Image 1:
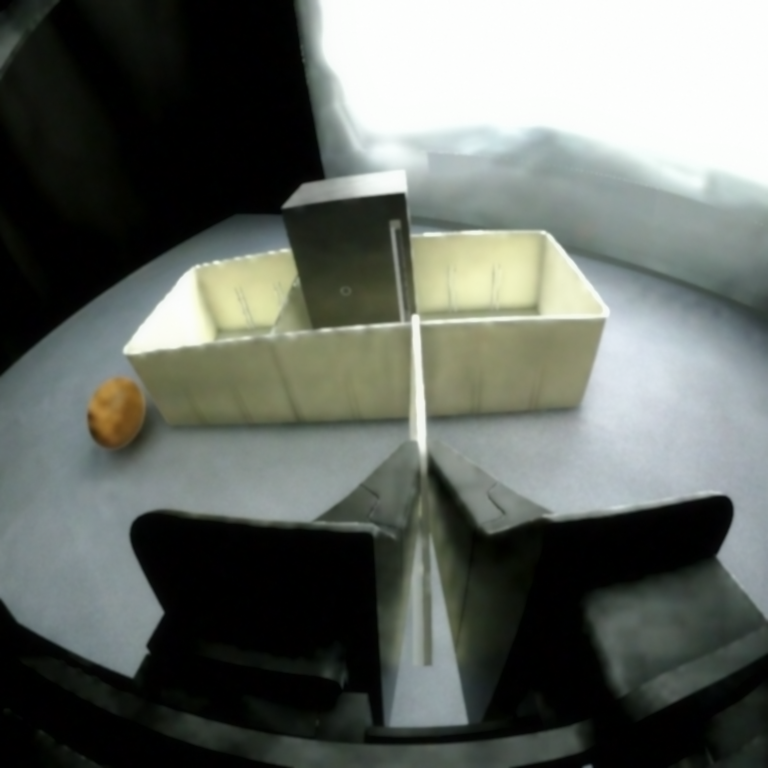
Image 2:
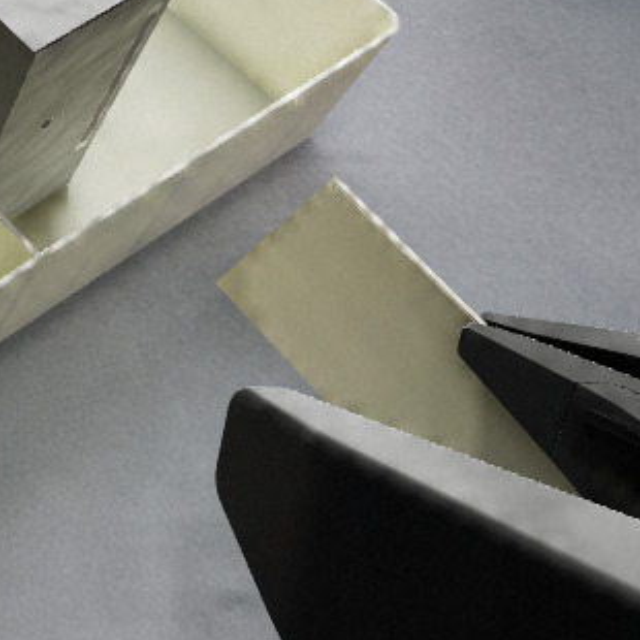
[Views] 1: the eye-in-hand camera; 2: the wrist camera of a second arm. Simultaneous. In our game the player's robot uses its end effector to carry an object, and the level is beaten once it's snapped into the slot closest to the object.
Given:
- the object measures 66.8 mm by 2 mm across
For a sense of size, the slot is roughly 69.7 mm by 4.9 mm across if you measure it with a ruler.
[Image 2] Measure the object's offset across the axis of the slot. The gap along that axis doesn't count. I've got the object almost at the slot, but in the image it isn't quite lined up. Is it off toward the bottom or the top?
bottom
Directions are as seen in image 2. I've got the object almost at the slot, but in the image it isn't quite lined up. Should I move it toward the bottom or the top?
top
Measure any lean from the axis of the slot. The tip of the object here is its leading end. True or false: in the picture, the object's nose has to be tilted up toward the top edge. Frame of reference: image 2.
False
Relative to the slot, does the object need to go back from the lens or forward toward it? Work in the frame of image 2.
Forward toward the lens, 8 mm.
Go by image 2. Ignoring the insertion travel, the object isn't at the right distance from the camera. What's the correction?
Bring it closer to the camera.
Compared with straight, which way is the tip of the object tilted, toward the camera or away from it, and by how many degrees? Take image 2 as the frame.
Toward the camera, 4°
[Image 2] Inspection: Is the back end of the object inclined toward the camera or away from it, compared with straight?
The back end is inclined 4° away from the camera.
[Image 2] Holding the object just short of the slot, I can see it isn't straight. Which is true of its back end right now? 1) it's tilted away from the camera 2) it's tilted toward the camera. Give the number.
1
